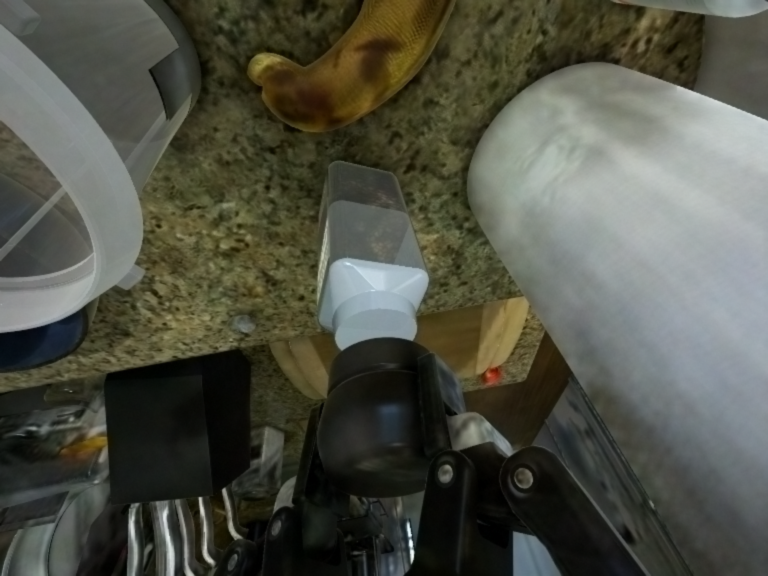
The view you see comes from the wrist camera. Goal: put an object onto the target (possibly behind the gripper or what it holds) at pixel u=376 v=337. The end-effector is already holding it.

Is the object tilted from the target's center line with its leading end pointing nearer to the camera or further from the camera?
Further
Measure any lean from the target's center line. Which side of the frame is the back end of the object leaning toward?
Left
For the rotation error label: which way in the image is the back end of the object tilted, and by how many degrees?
Left, 3°
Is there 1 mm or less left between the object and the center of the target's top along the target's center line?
No
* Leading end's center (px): (383, 371)
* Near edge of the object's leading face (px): (378, 336)
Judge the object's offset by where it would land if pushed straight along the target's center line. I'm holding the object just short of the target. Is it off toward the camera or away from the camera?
It's off toward the camera.
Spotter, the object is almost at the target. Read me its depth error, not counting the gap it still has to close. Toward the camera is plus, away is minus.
+4.5 mm
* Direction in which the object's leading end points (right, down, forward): [-0.07, -0.65, 0.75]
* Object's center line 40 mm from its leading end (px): (391, 468)
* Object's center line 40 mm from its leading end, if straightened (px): (398, 470)
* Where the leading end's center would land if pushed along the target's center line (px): (377, 331)
